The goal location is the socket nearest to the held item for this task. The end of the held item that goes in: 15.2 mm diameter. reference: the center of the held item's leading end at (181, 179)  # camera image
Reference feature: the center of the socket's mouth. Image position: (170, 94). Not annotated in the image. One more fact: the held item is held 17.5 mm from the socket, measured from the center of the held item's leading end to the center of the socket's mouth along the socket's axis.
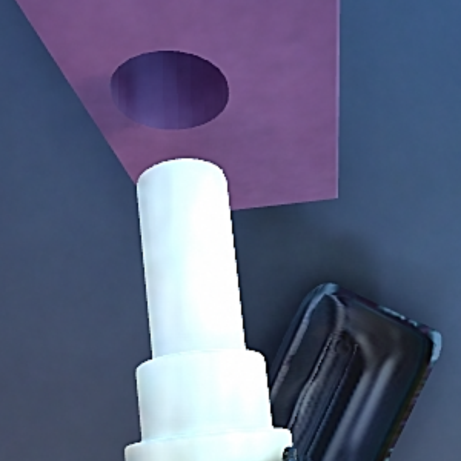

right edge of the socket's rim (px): (229, 95)
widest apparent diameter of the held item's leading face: 90 px
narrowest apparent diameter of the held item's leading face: 44 px
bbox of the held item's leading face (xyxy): [136, 155, 225, 200]
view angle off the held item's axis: 62.4 degrees
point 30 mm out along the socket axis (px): (172, 254)
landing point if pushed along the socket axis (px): (179, 86)
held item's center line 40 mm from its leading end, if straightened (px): (185, 412)
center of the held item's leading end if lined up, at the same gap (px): (171, 185)
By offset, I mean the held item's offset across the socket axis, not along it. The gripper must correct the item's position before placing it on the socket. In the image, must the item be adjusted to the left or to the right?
To the left
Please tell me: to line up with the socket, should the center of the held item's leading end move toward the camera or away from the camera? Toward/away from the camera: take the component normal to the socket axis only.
away
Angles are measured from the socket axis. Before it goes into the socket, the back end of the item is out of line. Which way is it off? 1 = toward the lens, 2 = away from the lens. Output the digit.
2
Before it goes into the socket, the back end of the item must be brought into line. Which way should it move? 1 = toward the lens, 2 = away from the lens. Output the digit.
1
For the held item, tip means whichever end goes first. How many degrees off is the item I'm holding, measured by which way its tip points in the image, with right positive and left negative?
-4.5°
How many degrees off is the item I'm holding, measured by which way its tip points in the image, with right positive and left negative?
-4.5°
